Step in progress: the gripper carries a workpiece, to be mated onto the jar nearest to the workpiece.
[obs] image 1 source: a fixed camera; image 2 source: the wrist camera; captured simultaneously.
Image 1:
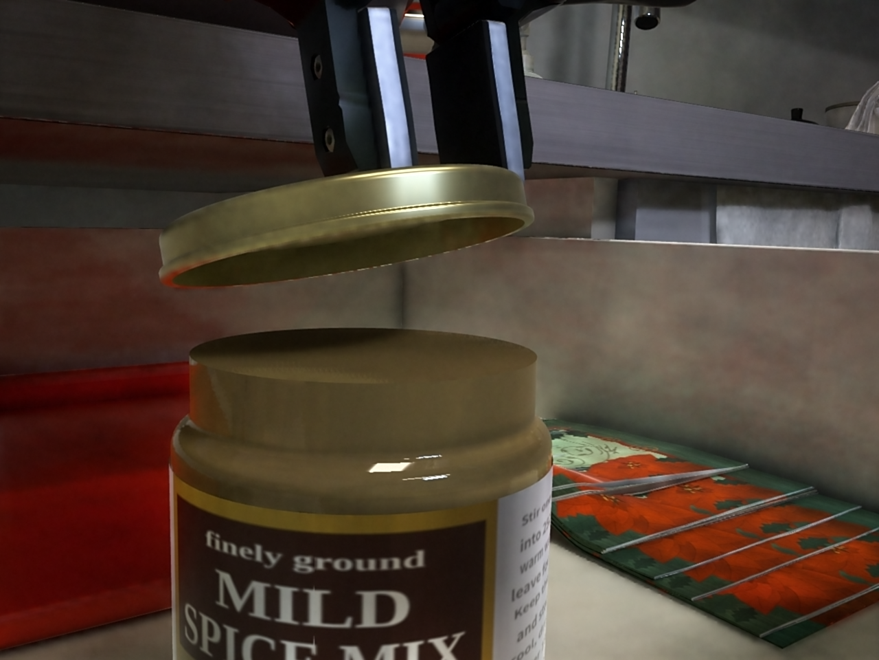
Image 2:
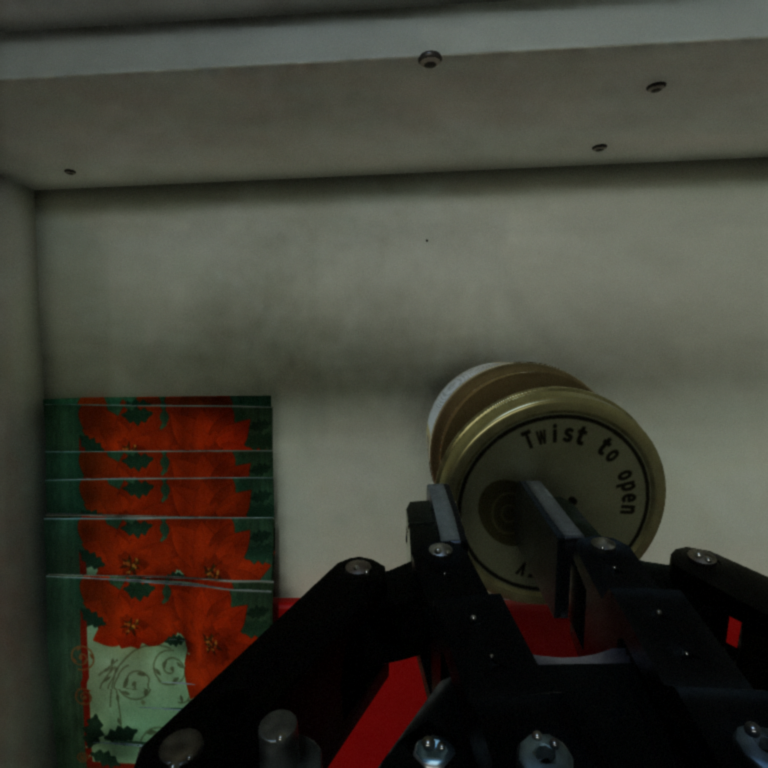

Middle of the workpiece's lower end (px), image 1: (352, 255)
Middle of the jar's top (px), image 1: (366, 349)
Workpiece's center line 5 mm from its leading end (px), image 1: (348, 230)
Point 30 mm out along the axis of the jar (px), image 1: (368, 193)
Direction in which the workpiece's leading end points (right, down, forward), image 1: [0.17, 0.98, 0.00]
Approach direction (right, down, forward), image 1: [-0.02, 0.99, 0.13]
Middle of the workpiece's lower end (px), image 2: (544, 494)
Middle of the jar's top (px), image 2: (533, 464)
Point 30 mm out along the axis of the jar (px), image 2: (554, 482)
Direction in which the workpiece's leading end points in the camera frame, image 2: [-0.04, -0.25, 0.97]
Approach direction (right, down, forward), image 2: [0.06, -0.04, 1.00]
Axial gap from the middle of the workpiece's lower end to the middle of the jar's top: 18.0 mm
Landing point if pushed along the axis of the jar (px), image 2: (532, 482)
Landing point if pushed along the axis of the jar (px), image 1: (351, 345)
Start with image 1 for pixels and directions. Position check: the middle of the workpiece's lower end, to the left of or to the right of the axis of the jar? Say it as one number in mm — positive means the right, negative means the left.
-3.0
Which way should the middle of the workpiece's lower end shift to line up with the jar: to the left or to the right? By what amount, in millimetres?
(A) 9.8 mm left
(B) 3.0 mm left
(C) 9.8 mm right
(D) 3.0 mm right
D
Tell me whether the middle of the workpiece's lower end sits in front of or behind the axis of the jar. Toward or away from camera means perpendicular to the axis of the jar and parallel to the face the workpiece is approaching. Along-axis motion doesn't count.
Behind
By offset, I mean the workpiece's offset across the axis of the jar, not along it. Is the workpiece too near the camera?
No
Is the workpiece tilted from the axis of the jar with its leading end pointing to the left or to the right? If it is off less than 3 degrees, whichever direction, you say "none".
Right
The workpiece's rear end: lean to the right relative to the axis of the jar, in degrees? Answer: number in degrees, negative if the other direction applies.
-10.7
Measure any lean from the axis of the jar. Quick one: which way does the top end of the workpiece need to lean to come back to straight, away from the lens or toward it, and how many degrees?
Toward the lens, 8.5°
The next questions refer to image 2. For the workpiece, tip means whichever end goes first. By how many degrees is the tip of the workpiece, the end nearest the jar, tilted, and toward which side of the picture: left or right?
5.4° to the left
